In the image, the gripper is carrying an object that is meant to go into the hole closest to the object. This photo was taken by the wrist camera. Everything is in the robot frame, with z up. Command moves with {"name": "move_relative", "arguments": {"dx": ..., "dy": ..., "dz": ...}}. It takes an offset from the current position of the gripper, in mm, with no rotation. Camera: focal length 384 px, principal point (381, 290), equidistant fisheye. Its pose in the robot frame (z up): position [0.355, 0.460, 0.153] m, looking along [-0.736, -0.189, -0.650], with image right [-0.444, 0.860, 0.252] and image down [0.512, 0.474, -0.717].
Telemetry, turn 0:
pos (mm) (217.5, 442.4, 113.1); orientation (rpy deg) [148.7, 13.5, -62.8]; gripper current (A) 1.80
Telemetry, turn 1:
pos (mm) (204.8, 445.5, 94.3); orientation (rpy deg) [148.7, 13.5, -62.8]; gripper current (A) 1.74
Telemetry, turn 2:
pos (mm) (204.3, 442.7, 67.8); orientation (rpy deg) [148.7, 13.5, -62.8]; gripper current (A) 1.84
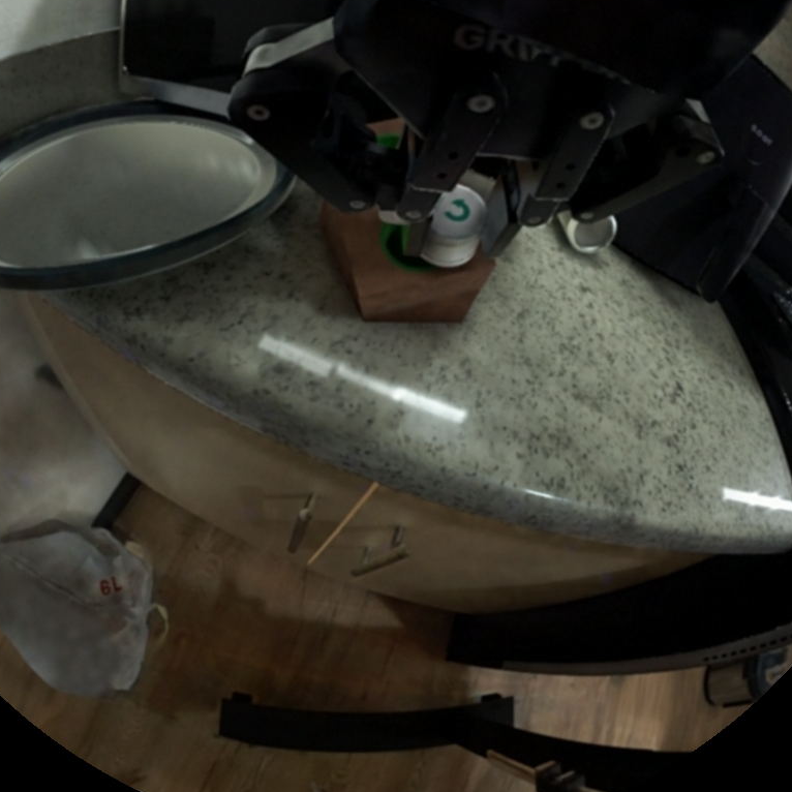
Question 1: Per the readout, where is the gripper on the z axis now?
67.8 mm
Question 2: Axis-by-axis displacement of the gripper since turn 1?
(-0.5, -2.8, -26.5)
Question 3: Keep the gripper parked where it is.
{"name": "move_relative", "arguments": {"dx": 0.0, "dy": 0.0, "dz": 0.0}}
